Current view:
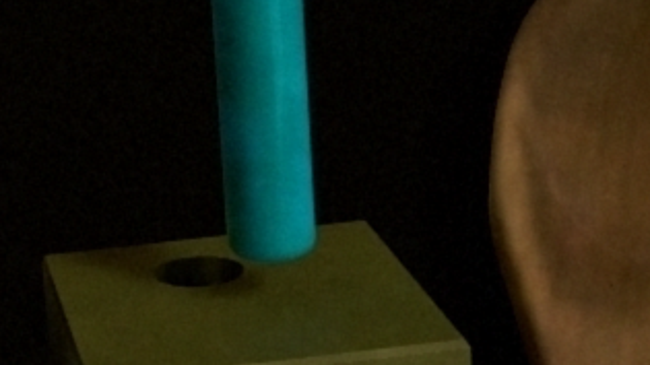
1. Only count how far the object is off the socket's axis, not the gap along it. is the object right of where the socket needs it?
yes
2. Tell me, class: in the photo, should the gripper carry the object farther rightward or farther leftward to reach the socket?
It should carry it farther leftward.
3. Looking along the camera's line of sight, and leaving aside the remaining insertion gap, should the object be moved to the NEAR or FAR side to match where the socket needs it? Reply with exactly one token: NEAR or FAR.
FAR
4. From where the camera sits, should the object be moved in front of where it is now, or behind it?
behind
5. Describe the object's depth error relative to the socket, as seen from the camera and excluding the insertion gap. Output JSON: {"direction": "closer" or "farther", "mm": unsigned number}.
{"direction": "closer", "mm": 6.5}
